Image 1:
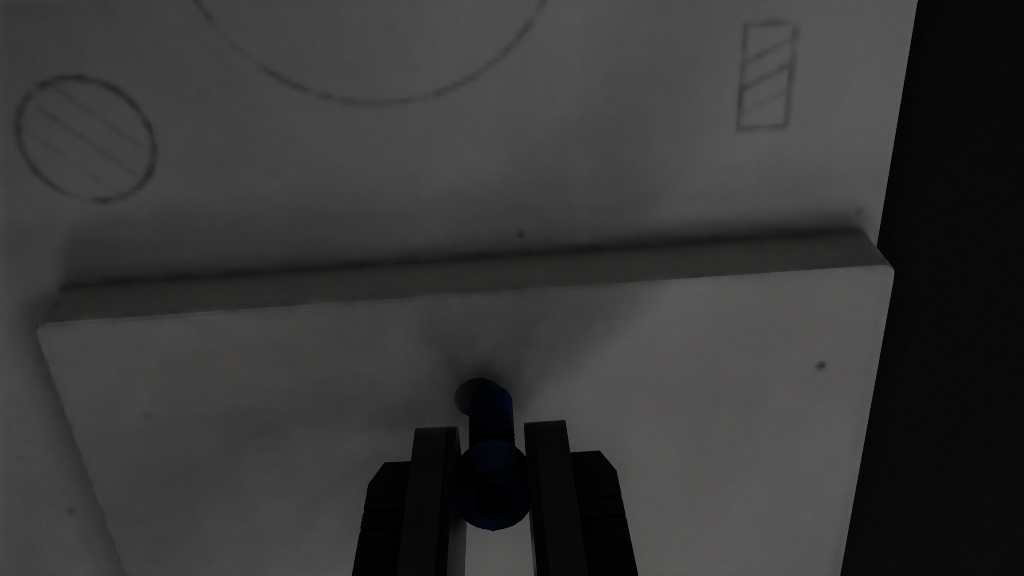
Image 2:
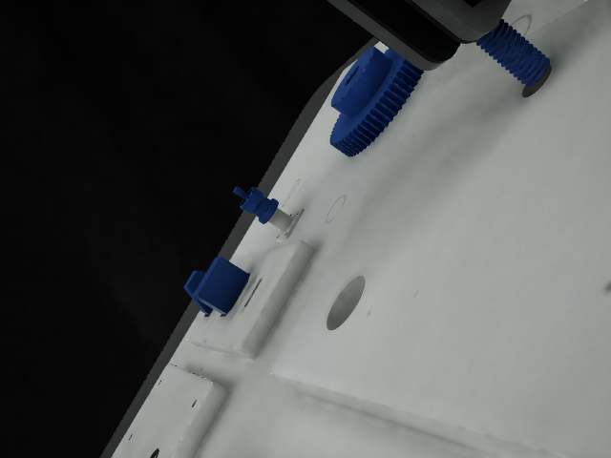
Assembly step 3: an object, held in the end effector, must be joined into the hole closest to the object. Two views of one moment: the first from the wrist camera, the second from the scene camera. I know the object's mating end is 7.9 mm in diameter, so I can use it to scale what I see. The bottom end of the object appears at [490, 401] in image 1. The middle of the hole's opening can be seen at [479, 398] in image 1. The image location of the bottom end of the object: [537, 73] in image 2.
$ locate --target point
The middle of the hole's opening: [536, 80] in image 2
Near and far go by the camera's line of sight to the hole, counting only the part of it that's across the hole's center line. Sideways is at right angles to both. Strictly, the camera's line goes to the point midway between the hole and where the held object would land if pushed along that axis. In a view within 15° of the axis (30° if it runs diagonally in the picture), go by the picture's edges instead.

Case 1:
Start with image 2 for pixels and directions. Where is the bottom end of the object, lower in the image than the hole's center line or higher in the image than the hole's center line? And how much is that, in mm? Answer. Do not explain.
1.5 mm higher
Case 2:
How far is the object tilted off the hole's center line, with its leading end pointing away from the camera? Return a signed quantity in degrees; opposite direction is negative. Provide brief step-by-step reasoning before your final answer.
If it were straight, the object would be seen about 69° from end-on
It's seen about 72° from end-on
Its tail end leans 72 - 69 = 3° further from the camera, so its leading end points nearer to the camera
So: -3
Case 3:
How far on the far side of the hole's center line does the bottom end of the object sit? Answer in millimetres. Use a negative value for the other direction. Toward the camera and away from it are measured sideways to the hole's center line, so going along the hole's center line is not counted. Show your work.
Image 2: leading end at [537, 73], hole at [536, 80]
Image 1: leading end at [490, 401], hole at [479, 398]
Let g be the gap along the axis, d the offset away from image 2's camera, and s the offset downward in image 2
s ≈ -1.5 mm
In image 2 it looks 0.9 mm out along the axis: 0.93 g + 0.36 d = 0.9
In image 1 it looks 2.1 mm across the axis (right is positive): -0.83 d - 0.56 s = 2.1
Solving: g = 1.6 mm, d = -1.5 mm
So: -1.5
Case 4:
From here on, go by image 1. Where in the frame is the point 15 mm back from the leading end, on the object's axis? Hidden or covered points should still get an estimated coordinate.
[492, 451]
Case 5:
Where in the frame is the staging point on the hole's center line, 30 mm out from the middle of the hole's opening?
[483, 513]
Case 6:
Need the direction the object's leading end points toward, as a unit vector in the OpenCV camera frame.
[-0.04, -0.47, 0.88]
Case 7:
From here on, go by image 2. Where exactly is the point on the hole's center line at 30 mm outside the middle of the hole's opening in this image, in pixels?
[436, 2]
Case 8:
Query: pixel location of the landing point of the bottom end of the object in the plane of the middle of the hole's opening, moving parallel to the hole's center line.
[542, 77]
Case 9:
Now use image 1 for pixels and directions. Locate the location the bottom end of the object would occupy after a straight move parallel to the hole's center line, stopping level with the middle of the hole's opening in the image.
[490, 396]
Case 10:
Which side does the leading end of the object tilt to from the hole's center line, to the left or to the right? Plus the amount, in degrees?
1° right
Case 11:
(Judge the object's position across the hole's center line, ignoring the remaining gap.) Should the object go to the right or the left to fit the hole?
It should go to the left.
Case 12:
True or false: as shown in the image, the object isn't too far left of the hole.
True
